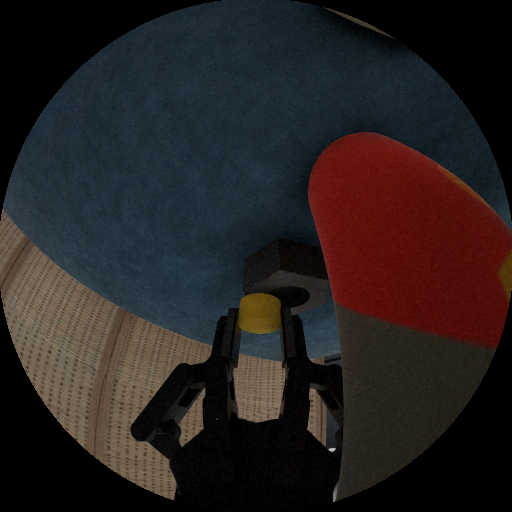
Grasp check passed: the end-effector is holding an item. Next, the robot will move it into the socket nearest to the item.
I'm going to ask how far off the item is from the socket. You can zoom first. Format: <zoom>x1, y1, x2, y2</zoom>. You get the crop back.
<zoom>190, 200, 360, 370</zoom>
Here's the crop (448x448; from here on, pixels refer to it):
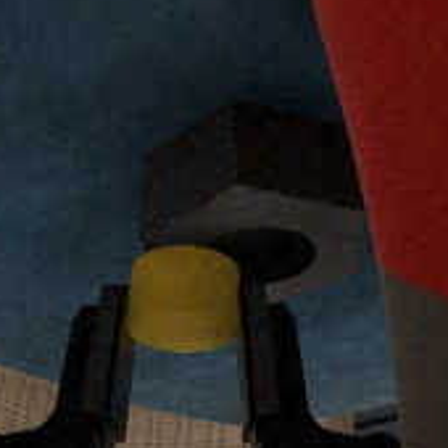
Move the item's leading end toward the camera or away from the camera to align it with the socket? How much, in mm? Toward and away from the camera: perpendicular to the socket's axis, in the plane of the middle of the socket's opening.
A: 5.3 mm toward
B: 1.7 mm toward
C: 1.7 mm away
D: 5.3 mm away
A
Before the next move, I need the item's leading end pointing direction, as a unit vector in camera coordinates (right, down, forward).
[0.05, -0.72, 0.69]
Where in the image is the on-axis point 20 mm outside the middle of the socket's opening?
[261, 329]
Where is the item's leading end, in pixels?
[185, 272]
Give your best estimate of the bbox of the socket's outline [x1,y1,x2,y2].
[199, 227, 316, 284]
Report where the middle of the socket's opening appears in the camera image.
[258, 259]
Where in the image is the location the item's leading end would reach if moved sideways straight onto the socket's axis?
[258, 262]
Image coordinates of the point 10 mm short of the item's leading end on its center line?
[184, 305]
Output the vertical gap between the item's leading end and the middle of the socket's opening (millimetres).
1.0
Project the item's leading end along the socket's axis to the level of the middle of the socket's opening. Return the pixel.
[185, 269]
